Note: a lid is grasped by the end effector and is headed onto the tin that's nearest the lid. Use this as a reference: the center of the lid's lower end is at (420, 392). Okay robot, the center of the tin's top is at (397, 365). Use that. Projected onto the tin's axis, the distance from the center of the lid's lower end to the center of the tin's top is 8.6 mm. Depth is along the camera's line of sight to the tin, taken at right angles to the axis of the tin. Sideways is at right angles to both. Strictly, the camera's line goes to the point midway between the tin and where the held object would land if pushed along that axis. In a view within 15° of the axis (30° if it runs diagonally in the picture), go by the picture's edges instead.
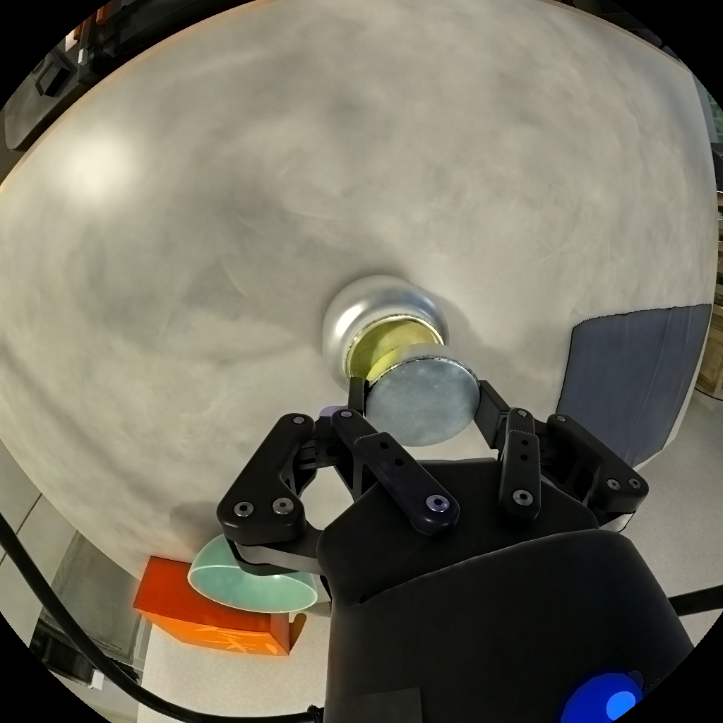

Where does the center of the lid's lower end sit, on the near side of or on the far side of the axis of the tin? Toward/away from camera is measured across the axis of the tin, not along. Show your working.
Leading end at (420, 392), tin at (397, 365)
Gap along the axis ≈ 8.6 mm
Pushed straight on, it lands at (416, 384)
Its miss has a component of 25.6 px to the far side
Scale that way ≈ 1.5 px/mm
Offset = 25.6 / 1.5 = 17.1 mm
Final answer: far side
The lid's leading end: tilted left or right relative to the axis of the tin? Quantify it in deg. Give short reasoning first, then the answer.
Leading end at (420, 392)
10 mm back along its center line: (423, 404)
If it were straight, that would be at (426, 401)
The difference has a component of 3.5 px left
At about 1.89 px/mm, that's 3.5 / 1.89 = 1.9 mm
Its back end leans asin(1.9 / 10) = 11° that way, so its leading end points right
Final answer: right, 11°
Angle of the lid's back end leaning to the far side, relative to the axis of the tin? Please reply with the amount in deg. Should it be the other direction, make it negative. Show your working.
Leading end at (420, 392)
10 mm back along its center line: (423, 404)
If it were straight, that would be at (426, 401)
The difference has a component of 0.7 px to the far side
At about 1.48 px/mm, that's 0.7 / 1.48 = 0.5 mm
Its back end leans asin(0.5 / 10) = 3° that way, so its leading end points to the near side
Final answer: 3
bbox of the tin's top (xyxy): [344, 314, 447, 409]
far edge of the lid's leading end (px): (439, 427)
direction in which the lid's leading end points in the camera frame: [0.02, -0.54, 0.84]
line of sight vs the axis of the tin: 30°
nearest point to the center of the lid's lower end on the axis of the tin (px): (401, 372)
